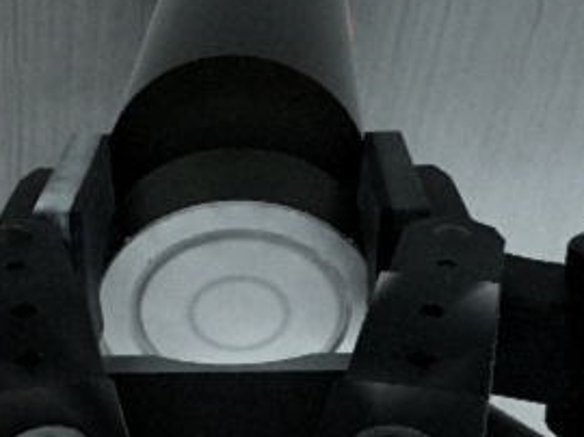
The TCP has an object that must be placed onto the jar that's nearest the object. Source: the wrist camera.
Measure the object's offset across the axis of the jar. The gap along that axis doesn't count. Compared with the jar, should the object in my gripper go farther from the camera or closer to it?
It should go closer to the camera.
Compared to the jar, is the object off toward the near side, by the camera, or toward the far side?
Toward the far side, 10.2 mm.
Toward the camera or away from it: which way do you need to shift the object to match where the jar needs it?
Toward
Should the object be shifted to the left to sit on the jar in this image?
Yes
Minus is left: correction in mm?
-1.6 mm
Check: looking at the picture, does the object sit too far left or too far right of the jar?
Too far right
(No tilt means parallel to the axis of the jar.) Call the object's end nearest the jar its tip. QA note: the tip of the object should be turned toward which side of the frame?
Right
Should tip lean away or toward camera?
away
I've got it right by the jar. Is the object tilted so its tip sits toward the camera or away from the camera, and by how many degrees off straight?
Tip toward the camera, 9°
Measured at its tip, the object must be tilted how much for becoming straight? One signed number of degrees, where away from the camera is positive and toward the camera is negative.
+9°
